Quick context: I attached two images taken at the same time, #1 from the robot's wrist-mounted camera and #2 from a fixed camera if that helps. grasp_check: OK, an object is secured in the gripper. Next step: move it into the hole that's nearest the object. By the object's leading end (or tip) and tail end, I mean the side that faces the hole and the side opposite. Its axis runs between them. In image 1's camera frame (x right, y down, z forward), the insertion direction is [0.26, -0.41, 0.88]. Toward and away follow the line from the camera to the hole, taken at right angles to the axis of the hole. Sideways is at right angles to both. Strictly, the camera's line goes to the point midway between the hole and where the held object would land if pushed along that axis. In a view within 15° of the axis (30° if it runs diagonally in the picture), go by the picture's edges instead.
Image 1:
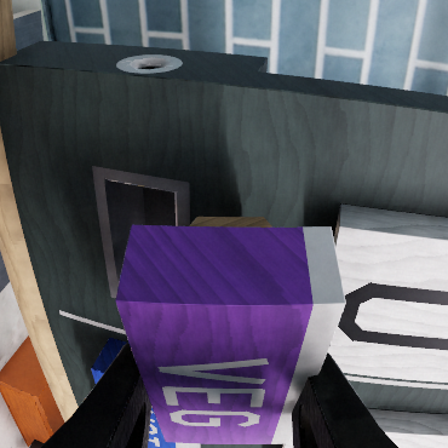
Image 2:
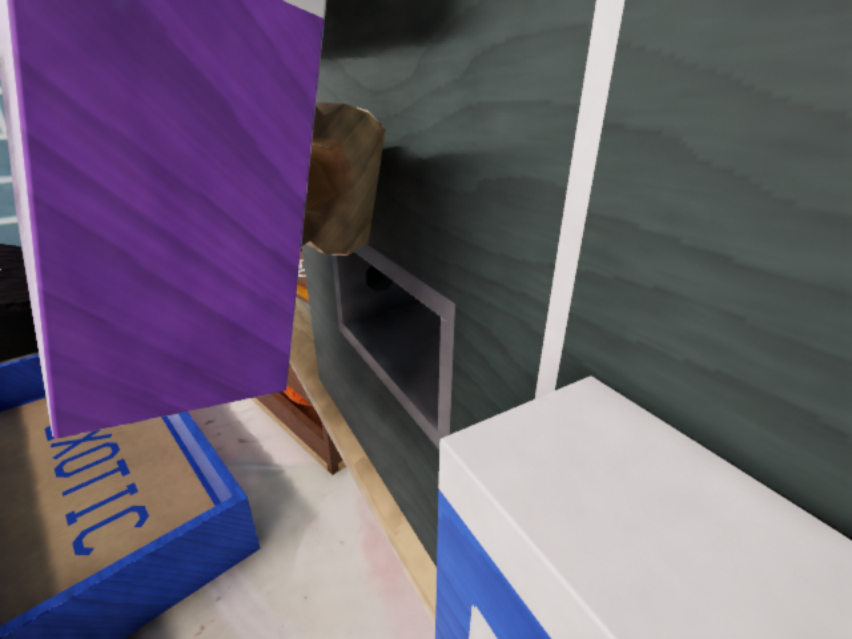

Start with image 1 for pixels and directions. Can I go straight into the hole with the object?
Not yet. Swing the object's tail end 17° left and 5° towards the camera, pivoting on its leading end. Move the object 22.8 mm left and 16.1 mm away from the camera. Then slide it straight in.
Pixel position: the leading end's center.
(230, 266)
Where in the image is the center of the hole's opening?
(144, 248)
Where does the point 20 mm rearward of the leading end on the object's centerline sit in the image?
(229, 334)
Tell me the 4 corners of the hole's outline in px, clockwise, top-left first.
(106, 180), (175, 193), (179, 306), (120, 291)
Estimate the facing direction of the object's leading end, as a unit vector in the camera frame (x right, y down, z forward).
[0.02, -0.59, 0.81]
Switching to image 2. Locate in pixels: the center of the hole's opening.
(379, 320)
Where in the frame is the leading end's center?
(311, 169)
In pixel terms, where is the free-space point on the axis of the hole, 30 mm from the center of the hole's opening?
(207, 364)
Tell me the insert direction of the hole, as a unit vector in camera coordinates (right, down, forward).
[0.86, -0.23, 0.45]
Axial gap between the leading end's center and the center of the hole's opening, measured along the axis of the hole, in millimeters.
7.7 mm
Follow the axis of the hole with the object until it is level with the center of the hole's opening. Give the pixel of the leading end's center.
(355, 166)
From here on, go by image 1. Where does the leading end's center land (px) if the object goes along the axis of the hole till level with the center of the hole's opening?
(237, 248)
